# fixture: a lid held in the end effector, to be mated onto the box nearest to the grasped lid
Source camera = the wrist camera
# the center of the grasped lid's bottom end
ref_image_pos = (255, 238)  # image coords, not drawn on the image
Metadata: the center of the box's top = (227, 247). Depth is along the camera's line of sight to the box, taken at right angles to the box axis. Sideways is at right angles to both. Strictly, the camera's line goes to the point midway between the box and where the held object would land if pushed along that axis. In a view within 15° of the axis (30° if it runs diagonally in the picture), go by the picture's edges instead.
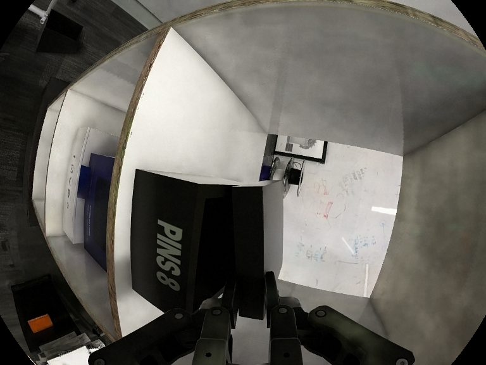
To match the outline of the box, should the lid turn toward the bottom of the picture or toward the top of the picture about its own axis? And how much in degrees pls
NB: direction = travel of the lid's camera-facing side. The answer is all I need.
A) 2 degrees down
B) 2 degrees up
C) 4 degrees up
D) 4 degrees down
C
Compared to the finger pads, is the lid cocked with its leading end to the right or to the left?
Left
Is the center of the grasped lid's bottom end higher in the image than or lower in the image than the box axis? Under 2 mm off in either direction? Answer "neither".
Higher
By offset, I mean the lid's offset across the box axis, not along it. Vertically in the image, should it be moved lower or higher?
Lower
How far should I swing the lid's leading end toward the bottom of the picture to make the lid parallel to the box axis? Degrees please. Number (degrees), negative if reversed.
-12
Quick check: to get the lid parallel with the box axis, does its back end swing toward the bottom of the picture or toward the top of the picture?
Down
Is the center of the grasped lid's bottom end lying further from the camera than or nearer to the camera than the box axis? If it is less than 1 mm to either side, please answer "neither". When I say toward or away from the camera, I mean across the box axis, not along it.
Further
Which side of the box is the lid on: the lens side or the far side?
the far side
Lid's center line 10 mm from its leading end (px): (266, 238)
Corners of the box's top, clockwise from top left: (199, 183), (258, 185), (241, 275), (185, 327)
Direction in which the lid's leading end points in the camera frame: [-0.94, 0.02, 0.33]
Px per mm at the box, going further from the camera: 0.5
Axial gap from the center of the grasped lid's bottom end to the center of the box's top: 13.0 mm
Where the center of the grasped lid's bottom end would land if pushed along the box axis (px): (242, 234)
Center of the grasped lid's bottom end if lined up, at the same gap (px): (242, 252)
